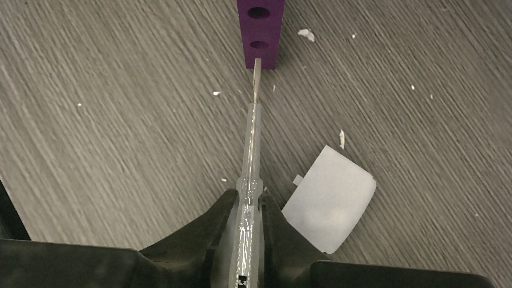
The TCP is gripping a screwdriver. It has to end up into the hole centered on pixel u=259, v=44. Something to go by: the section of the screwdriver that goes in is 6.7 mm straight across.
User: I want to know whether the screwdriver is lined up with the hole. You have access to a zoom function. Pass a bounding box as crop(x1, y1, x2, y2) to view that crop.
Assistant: crop(210, 10, 310, 110)
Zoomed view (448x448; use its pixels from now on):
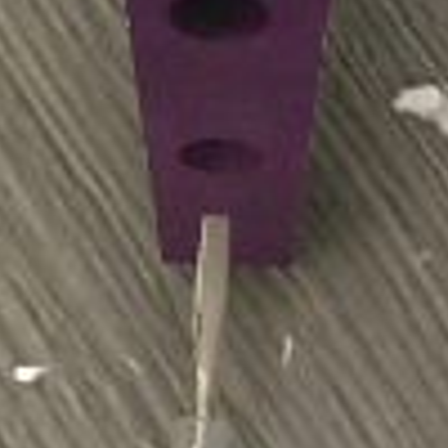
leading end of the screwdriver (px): [217, 217]
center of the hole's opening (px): [220, 156]
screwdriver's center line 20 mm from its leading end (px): [204, 394]
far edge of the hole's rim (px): [219, 173]
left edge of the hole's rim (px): [178, 154]
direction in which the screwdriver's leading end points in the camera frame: [0.07, -1.00, 0.07]
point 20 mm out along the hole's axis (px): [212, 345]
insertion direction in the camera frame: [0.04, -0.99, 0.09]
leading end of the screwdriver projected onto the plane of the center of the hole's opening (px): [218, 194]
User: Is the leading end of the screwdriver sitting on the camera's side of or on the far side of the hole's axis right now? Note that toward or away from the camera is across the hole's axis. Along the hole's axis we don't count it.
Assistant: far side
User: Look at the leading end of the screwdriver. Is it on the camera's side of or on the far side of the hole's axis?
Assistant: far side
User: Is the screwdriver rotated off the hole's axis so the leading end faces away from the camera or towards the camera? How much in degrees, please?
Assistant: towards, 1 deg
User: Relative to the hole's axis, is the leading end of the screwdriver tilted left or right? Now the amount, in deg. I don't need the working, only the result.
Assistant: right, 1 deg
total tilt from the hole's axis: 2 deg
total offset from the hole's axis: 9.8 mm
